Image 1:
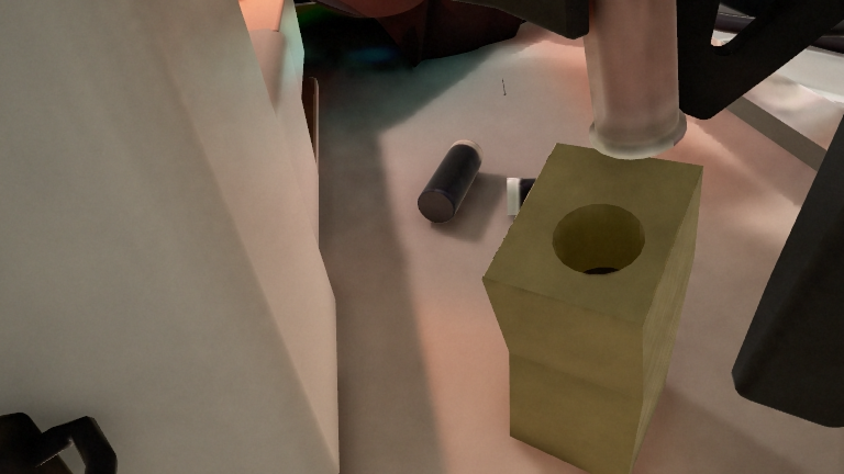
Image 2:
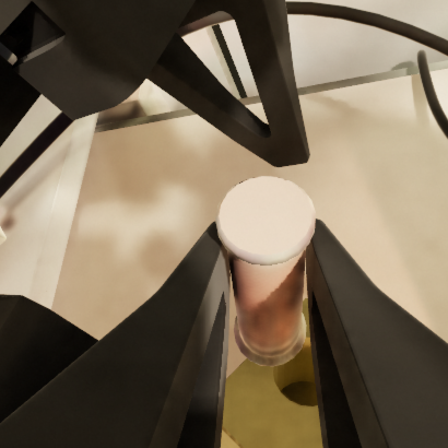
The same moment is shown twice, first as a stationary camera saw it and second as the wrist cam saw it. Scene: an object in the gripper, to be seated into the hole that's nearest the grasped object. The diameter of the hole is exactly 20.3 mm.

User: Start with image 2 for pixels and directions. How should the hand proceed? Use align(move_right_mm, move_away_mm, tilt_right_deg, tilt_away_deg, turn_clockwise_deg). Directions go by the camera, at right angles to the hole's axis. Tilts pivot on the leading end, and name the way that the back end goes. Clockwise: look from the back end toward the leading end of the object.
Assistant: align(10.7, 3.6, 0, 9, 0)
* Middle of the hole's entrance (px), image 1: [597, 237]
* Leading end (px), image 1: [637, 133]
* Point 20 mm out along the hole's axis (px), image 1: [591, 178]
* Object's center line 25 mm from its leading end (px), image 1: [627, 14]
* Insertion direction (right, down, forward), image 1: [0.28, 0.61, 0.74]
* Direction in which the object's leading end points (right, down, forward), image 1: [0.29, 0.72, 0.63]
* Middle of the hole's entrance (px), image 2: [308, 369]
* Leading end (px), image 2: [270, 330]
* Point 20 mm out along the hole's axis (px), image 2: [311, 331]
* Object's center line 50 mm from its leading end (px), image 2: [265, 221]
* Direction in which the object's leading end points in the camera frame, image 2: [0.02, 0.67, 0.74]
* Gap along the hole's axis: 24.9 mm
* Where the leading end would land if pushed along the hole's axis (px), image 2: [270, 379]
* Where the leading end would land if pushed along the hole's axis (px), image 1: [638, 213]
